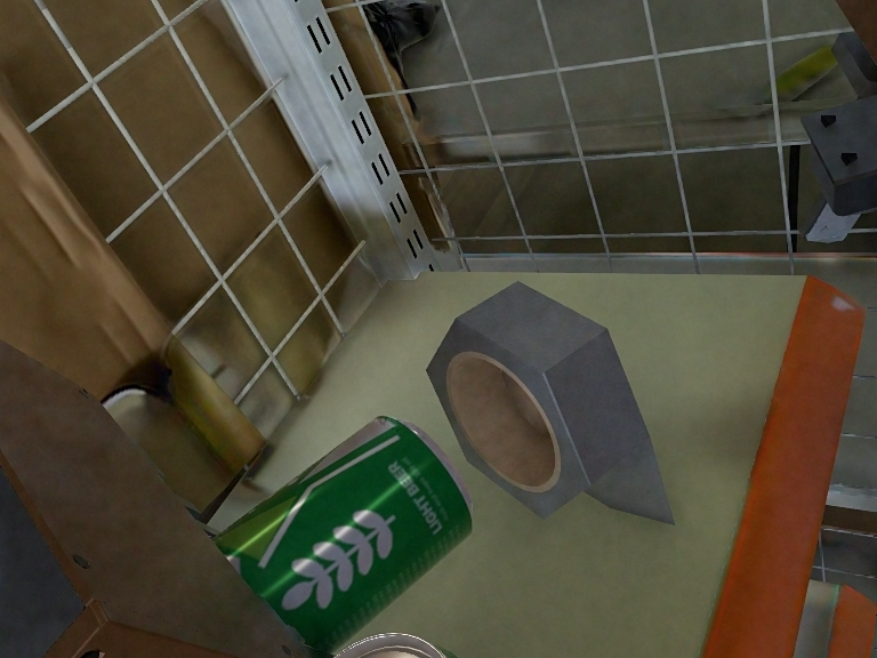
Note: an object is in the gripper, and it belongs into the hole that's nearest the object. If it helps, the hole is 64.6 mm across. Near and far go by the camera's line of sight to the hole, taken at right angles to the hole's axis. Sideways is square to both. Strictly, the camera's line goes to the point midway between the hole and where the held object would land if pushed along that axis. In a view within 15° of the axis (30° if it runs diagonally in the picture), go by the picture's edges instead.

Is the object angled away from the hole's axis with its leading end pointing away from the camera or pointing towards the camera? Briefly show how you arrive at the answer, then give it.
Leading end at (433, 467)
50 mm back along its center line: (339, 542)
If it were straight, that would be at (337, 534)
The difference has a component of 3.2 px away from the camera
At about 0.69 px/mm, that's 3.2 / 0.69 = 4.6 mm
Its tail end leans asin(4.6 / 50) = 5° that way, so its leading end points towards the camera
=> Towards

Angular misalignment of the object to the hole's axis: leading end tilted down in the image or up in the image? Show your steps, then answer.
Leading end at (433, 467)
50 mm back along its center line: (339, 542)
If it were straight, that would be at (337, 534)
The difference has a component of 7.2 px down in the image
At about 2.55 px/mm, that's 7.2 / 2.55 = 2.8 mm
Its tail end leans asin(2.8 / 50) = 3° that way, so its leading end points up in the image
=> Up

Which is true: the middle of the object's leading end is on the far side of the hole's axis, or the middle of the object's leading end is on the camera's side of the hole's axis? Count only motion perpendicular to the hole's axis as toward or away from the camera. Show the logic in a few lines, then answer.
Leading end at (433, 467), hole at (500, 422)
Gap along the axis ≈ 35.4 mm
Pushed straight in, it lands at (492, 425)
Its miss has a component of 7.3 px away from the camera
Scale that way ≈ 1.09 px/mm
Offset = 7.3 / 1.09 = 6.7 mm
=> Far side
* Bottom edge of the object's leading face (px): (471, 516)
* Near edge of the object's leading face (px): (450, 455)
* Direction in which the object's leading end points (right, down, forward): [0.74, -0.53, 0.41]
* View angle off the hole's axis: 61°
